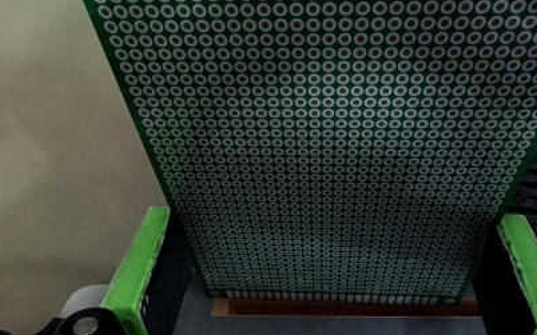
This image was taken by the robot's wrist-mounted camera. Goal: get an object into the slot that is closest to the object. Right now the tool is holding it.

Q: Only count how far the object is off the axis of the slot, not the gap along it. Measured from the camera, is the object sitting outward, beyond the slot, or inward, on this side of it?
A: Outward
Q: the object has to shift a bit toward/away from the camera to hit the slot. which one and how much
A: toward, 1.3 mm
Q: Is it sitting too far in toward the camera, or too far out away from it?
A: Too far out away from it
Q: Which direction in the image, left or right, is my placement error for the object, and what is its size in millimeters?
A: Left, 9.5 mm
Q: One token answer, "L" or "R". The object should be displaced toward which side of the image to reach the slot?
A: R
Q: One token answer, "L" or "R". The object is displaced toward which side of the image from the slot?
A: L
